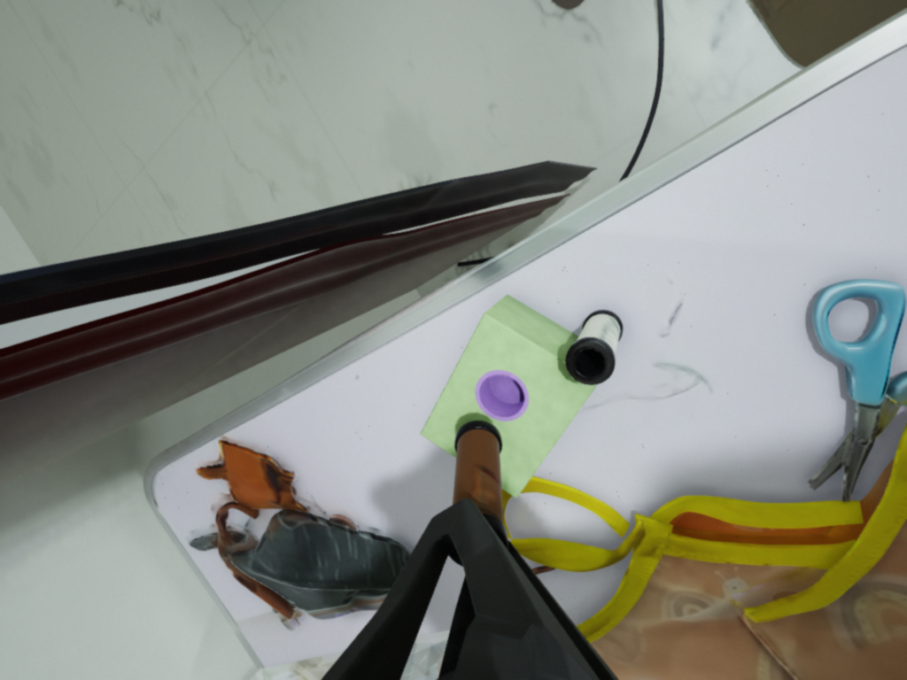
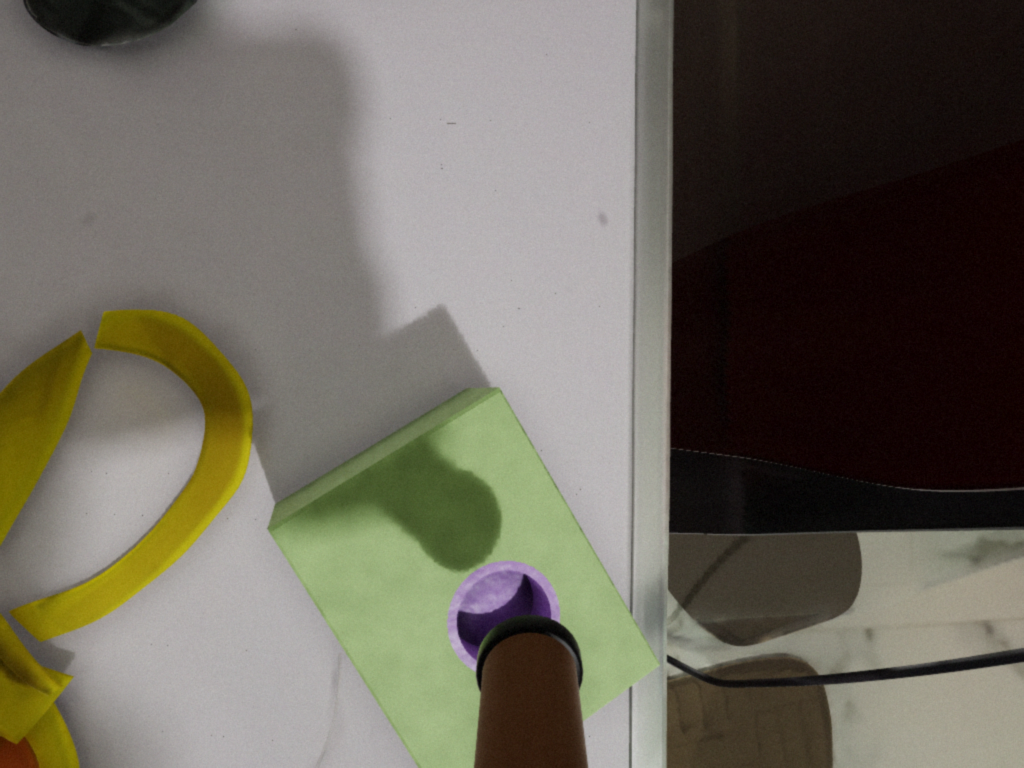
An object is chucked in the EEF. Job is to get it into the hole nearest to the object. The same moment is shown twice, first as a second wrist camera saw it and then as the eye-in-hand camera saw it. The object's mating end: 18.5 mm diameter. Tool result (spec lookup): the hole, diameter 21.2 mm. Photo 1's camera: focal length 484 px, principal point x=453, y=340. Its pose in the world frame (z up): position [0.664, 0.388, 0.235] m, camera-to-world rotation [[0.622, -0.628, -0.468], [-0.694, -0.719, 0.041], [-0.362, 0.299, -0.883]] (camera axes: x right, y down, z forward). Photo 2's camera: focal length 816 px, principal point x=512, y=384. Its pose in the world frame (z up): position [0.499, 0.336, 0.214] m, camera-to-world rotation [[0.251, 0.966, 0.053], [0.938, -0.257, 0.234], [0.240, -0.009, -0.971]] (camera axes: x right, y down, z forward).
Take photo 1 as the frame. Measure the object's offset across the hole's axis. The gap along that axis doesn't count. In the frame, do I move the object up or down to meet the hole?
up

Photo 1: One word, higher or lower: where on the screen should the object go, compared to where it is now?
higher

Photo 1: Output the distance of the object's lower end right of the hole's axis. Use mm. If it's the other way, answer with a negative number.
0

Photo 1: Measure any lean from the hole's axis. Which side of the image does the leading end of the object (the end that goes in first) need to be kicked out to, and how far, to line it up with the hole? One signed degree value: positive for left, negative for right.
-19°

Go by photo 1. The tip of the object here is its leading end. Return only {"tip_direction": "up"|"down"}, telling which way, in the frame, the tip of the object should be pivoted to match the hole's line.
{"tip_direction": "down"}

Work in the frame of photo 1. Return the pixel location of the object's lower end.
x=478, y=439

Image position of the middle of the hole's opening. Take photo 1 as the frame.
x=501, y=396

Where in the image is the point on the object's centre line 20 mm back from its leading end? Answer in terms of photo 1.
x=478, y=471

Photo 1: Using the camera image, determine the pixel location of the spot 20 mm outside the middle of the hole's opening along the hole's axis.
x=488, y=415

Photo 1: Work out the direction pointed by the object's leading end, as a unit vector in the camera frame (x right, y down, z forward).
[0.04, -0.38, 0.92]

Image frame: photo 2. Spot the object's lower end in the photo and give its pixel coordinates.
x=529, y=660

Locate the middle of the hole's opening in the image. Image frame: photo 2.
x=504, y=619

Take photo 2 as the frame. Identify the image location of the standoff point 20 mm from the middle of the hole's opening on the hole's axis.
x=528, y=646

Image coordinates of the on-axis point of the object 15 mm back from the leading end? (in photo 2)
x=531, y=712

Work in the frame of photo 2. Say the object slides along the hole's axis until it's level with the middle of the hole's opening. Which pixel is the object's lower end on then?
x=488, y=610

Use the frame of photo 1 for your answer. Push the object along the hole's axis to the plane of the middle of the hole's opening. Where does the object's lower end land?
x=501, y=404
